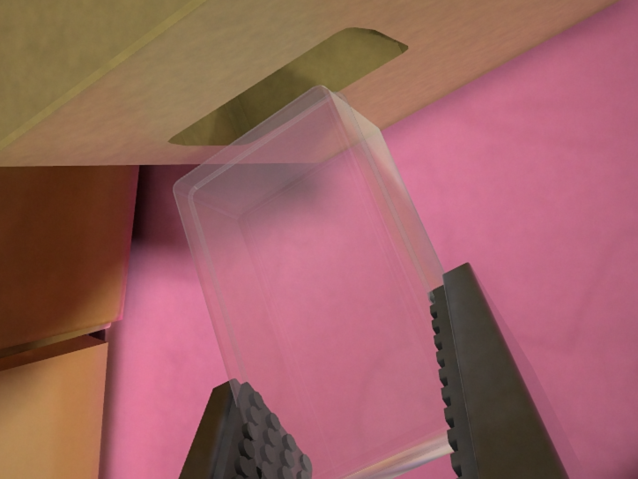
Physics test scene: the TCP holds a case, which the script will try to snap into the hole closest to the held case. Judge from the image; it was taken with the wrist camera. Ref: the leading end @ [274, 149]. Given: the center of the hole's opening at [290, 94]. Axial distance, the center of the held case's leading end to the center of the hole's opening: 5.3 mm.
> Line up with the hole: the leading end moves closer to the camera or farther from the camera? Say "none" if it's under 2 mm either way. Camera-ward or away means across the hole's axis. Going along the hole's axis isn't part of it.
closer

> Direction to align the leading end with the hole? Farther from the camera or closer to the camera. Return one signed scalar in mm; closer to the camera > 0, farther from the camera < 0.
+11.6

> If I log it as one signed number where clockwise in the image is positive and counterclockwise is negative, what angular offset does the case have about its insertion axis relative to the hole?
5°

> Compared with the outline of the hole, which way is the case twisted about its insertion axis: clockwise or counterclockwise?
It's twisted clockwise.
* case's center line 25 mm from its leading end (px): [316, 261]
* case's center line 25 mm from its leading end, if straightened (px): [324, 268]
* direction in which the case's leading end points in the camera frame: [-0.32, -0.84, 0.44]
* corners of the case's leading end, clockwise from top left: [165, 181], [321, 73], [378, 118], [235, 211]

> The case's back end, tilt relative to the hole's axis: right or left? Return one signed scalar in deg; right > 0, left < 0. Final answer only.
-2

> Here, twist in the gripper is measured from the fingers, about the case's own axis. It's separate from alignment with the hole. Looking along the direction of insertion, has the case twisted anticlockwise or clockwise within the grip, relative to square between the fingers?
anticlockwise

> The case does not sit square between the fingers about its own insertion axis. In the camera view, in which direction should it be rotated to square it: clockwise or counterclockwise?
Clockwise
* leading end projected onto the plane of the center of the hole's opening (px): [263, 124]
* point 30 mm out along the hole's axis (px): [356, 248]

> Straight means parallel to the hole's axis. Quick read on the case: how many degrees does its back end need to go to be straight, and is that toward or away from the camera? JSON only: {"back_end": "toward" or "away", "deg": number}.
{"back_end": "away", "deg": 19}

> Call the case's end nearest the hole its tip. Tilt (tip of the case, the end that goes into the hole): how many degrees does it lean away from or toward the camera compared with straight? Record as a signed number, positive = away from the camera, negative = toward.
19°
